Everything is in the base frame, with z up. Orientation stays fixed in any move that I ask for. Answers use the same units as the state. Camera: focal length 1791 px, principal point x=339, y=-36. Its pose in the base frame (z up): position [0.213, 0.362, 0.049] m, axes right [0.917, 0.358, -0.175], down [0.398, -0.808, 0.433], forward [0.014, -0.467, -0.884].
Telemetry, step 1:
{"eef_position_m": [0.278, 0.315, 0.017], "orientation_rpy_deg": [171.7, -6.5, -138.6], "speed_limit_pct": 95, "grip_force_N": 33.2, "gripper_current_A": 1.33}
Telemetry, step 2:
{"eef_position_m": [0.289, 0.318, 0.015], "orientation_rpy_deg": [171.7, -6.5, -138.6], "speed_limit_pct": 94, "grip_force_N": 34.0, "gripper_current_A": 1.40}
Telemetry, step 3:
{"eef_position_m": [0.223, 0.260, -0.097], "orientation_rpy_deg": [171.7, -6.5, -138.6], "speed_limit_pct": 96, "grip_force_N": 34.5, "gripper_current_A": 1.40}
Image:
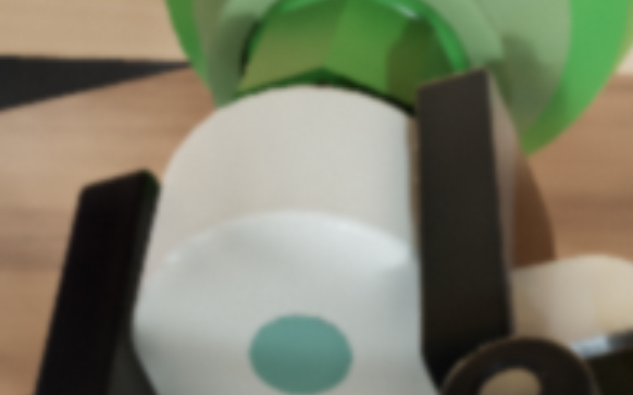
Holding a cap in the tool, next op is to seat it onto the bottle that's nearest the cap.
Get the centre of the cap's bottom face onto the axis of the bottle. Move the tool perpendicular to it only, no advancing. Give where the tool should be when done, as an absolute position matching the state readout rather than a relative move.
[0.223, 0.260, -0.097]
